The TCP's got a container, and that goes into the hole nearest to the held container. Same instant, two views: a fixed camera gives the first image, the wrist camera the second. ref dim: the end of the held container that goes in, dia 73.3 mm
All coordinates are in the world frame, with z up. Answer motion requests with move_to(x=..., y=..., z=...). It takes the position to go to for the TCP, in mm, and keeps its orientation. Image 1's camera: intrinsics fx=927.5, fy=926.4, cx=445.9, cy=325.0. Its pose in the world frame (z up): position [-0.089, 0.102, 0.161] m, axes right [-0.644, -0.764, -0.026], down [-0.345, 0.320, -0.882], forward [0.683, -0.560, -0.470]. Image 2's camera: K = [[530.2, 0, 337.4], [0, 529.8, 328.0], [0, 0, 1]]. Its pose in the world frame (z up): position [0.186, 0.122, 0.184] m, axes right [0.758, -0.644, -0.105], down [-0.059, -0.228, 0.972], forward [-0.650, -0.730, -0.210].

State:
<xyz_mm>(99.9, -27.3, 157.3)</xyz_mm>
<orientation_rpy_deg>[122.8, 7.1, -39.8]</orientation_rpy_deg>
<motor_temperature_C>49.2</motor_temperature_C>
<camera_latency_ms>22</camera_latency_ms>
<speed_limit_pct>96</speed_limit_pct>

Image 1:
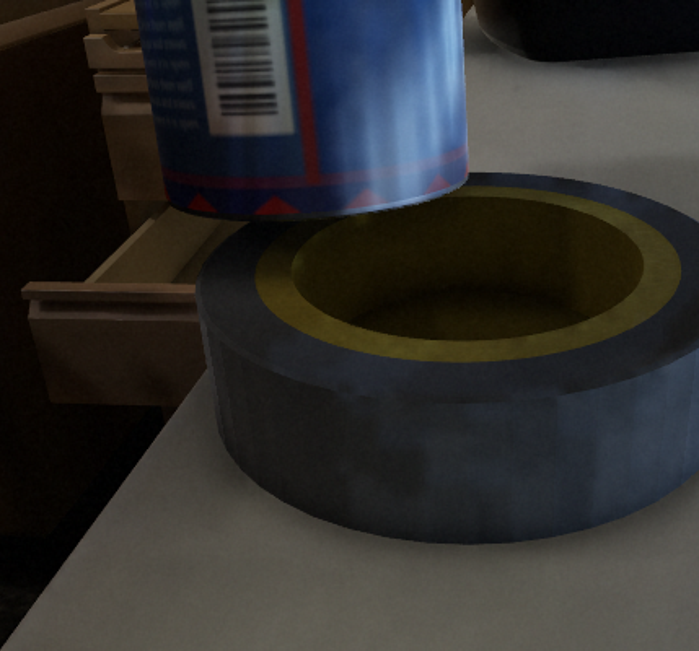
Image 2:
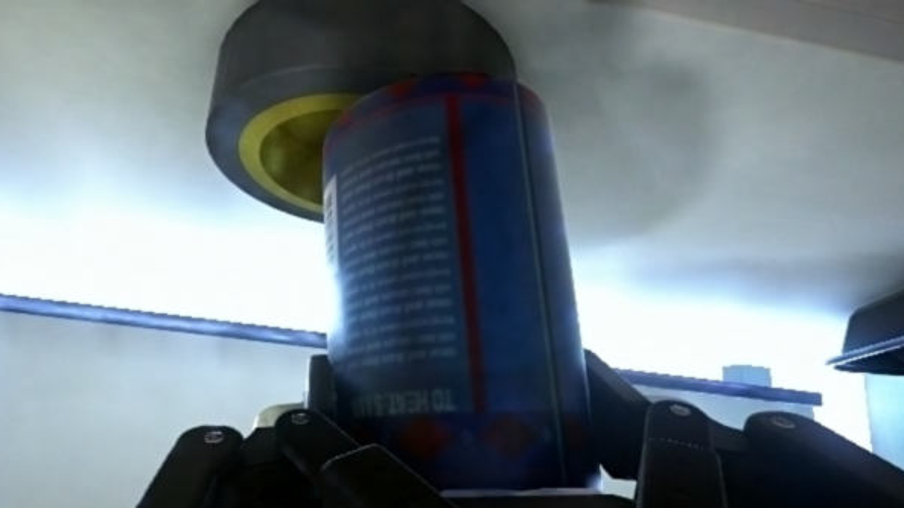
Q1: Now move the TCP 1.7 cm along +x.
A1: move_to(x=116.9, y=-27.3, z=157.3)

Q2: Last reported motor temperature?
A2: 49.2 C
